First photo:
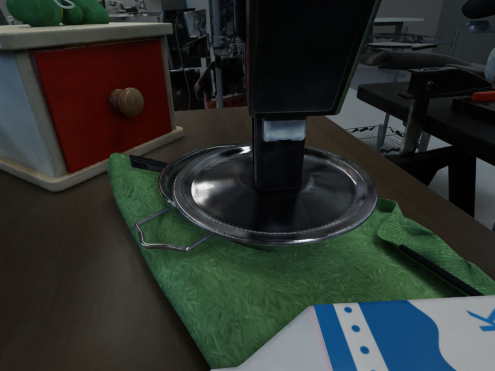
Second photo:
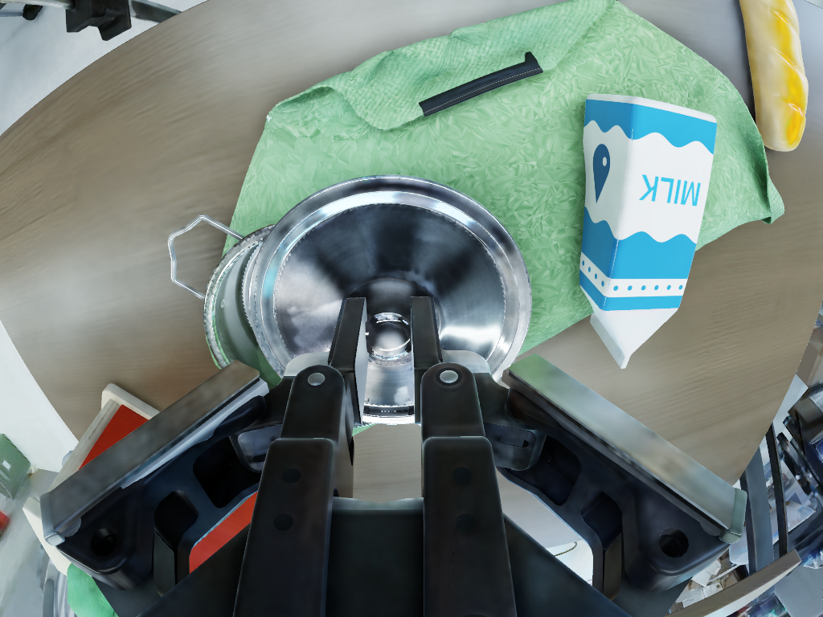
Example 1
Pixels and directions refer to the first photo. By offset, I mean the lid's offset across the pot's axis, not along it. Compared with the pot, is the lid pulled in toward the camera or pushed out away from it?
Pulled in
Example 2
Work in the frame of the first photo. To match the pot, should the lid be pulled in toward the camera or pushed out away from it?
Pushed out
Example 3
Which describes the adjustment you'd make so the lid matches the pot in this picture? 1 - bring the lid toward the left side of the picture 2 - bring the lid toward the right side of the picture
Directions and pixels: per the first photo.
1
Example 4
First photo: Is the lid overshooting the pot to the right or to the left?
right
